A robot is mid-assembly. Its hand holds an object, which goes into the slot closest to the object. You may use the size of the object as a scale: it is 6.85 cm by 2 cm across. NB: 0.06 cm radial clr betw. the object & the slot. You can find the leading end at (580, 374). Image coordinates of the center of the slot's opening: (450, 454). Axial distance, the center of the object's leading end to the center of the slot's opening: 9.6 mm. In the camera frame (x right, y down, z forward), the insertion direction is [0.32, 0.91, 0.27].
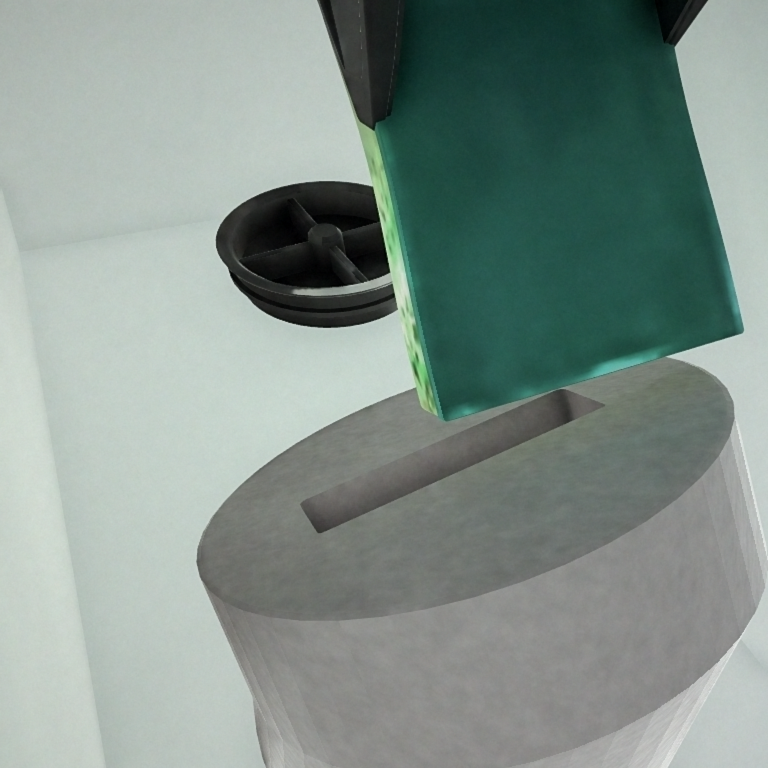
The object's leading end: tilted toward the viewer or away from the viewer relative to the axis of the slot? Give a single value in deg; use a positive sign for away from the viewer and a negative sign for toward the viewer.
-9
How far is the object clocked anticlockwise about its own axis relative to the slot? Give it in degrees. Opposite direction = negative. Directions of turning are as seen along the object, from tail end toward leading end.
-4
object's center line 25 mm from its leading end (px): (553, 261)
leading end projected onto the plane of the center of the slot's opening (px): (591, 413)
